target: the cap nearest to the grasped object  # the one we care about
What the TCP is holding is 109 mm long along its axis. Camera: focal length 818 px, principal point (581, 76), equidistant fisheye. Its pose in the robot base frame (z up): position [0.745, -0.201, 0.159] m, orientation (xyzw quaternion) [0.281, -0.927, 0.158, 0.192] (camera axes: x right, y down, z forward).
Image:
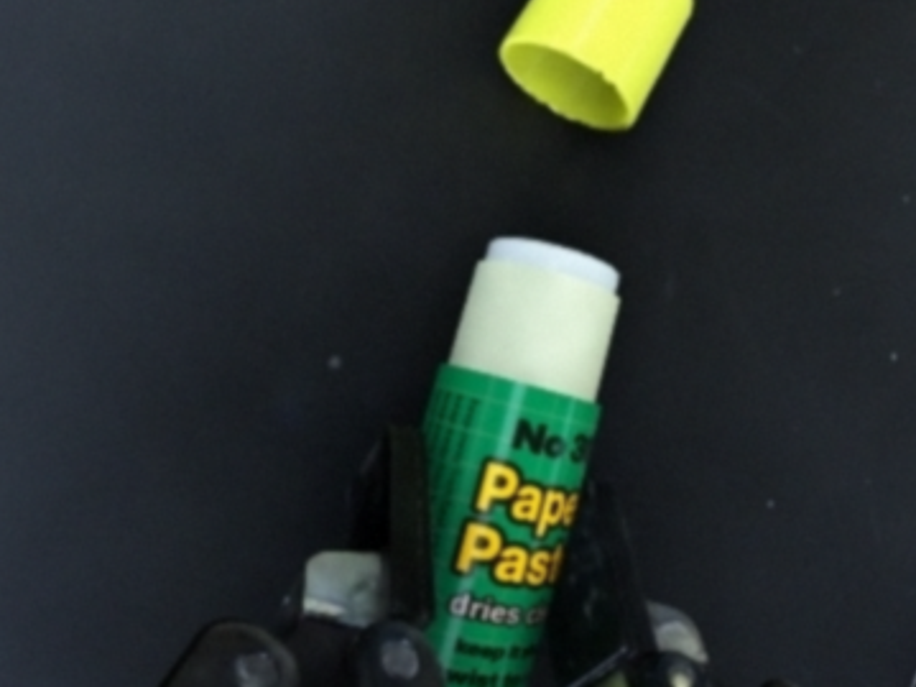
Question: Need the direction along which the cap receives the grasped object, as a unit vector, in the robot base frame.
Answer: [0.00, -1.00, 0.00]
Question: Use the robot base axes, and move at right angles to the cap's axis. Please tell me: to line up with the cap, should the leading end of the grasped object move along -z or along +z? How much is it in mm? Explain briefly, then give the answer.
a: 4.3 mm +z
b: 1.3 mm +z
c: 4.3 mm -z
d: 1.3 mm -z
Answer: Move right ≈ -14.4 mm, along [-0.95, 0.00, 0.32]
Move farther from the camera ≈ -0.3 mm, along [-0.32, 0.00, -0.95]
z: -14.4 × 0.32 + -0.3 × -0.95 = -4.3 mm
Answer: c
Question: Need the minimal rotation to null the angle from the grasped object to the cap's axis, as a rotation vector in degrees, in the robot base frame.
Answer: [-6, 0, -12]
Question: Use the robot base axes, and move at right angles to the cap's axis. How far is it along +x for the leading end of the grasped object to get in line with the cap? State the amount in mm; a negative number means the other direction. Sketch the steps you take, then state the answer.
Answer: Move right ≈ -14.4 mm, along [-0.95, 0.00, 0.32]
Move farther from the camera ≈ -0.3 mm, along [-0.32, 0.00, -0.95]
x: -14.4 × -0.95 + -0.3 × -0.32 = 13.8 mm
Answer: 13.8
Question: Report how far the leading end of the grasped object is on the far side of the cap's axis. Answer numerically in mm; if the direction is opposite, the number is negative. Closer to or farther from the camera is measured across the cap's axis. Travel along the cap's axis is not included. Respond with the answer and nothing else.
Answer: 0.3
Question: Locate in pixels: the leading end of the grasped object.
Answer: (554, 258)
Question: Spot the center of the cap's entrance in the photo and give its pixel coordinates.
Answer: (565, 86)
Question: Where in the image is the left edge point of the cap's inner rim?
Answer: (504, 52)
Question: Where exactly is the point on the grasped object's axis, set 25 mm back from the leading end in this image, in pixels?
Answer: (519, 388)
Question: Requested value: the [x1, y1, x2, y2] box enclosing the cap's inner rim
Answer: [505, 42, 627, 127]
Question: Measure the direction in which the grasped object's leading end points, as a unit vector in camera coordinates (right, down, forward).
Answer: [0.24, -0.88, 0.41]
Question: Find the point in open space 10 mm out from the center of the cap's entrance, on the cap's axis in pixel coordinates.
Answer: (541, 128)
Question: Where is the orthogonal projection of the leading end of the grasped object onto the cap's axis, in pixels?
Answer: (487, 219)
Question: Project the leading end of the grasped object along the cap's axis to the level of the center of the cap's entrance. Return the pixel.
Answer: (628, 123)
